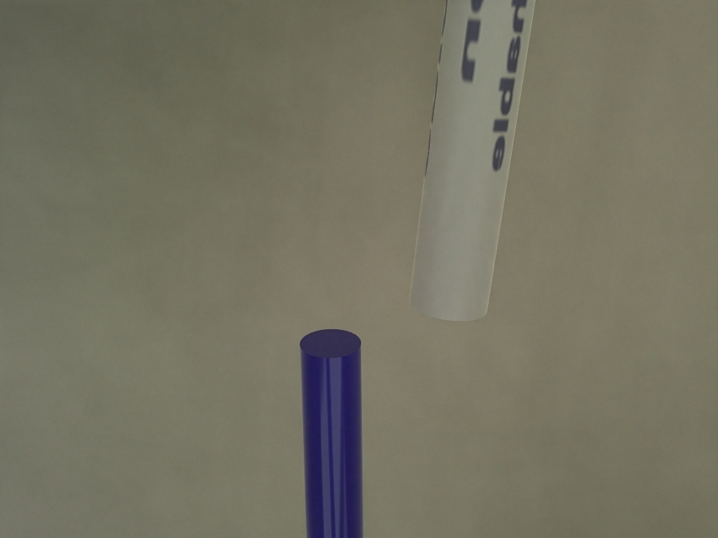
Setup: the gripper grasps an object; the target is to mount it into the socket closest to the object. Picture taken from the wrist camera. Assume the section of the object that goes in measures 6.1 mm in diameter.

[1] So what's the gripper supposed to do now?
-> Tilt the object's tail end 5° to the left and 4° nearer to the camera, pivoting on its leading end. Move the object 11.3 mm to the right and 7.6 mm further from the camera. Then slide it straight in.
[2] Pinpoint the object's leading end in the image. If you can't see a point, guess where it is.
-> (330, 343)
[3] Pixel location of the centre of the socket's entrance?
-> (447, 305)
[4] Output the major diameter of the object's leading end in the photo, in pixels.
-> 62 px
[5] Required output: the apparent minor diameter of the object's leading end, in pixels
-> 29 px
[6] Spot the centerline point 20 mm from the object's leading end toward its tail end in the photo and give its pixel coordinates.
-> (334, 508)
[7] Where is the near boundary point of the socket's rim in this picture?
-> (448, 317)
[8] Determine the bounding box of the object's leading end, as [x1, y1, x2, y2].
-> [299, 328, 361, 358]
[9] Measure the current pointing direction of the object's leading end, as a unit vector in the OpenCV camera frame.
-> [-0.01, -0.92, -0.39]
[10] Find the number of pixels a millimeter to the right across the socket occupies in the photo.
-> 9.6
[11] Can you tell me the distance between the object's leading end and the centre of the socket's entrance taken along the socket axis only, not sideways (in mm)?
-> 2.4 mm
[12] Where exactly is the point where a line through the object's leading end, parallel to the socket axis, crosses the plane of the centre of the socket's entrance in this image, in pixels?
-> (332, 320)
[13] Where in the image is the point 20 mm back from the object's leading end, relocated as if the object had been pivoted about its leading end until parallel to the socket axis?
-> (315, 516)
